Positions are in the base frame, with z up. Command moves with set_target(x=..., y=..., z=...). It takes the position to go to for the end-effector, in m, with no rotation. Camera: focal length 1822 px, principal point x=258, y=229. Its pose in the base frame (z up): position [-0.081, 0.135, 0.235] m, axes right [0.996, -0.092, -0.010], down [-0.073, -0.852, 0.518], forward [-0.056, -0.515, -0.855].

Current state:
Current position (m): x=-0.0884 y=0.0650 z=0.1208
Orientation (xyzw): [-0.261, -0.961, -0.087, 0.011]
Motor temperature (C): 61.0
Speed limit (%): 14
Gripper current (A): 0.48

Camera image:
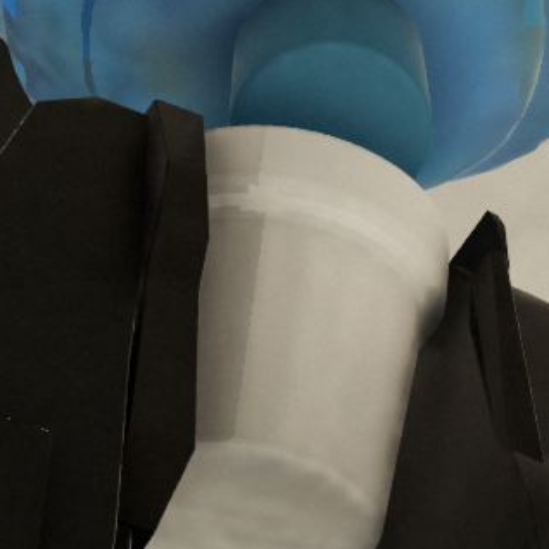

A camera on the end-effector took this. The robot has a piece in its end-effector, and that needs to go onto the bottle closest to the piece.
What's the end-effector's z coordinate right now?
0.1208
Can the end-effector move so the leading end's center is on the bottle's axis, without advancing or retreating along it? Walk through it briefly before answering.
Now at x=-0.0884 y=0.0650 z=0.1208
Move by x=0.0042 y=0.0038 z=0.0000
x: -0.0884 + 0.0042 = -0.0842
y: 0.0650 + 0.0038 = 0.0688
z: 0.1208 + 0.0000 = 0.1208
Final answer: set_target(x=-0.0842, y=0.0688, z=0.1208)
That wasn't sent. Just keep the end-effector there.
set_target(x=-0.0884, y=0.0650, z=0.1208)
